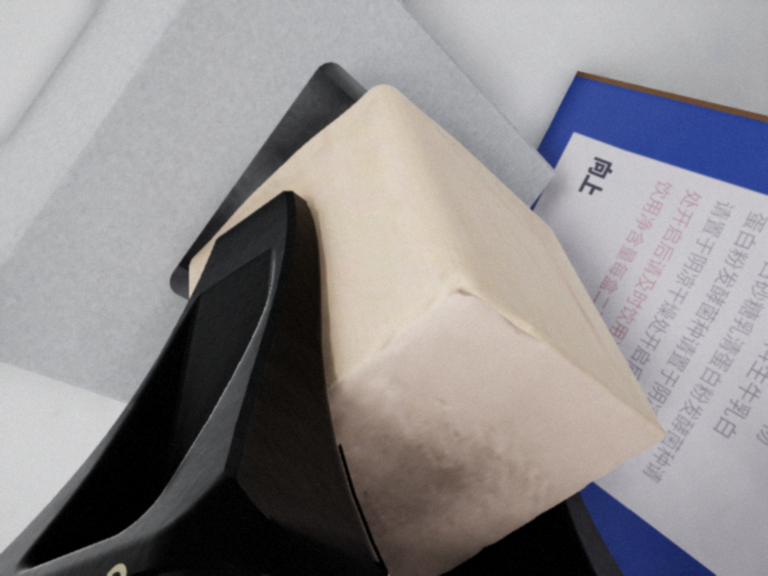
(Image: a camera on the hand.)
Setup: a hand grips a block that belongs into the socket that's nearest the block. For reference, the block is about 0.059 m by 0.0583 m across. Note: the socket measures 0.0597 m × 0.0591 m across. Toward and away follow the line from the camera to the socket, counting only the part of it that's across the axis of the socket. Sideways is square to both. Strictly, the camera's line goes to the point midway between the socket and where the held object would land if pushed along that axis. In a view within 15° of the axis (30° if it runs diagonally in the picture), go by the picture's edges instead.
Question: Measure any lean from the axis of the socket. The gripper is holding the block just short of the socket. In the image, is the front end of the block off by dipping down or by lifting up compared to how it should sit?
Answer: up
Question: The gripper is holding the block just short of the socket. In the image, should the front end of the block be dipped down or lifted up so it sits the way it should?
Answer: down
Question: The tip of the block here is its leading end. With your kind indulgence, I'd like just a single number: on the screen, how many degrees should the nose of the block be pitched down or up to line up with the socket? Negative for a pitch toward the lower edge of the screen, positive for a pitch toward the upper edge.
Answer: -23°
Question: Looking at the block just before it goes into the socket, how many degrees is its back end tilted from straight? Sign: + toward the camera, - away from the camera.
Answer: +8°
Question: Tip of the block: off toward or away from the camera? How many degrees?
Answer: Away, 8°
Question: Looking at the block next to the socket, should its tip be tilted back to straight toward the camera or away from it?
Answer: Its tip should be tilted back toward the camera.
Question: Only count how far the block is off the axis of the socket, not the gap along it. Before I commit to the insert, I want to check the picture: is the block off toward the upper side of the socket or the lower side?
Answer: It's off toward the upper side in the picture.
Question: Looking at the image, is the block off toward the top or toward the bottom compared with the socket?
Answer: It's off toward the top of the image.
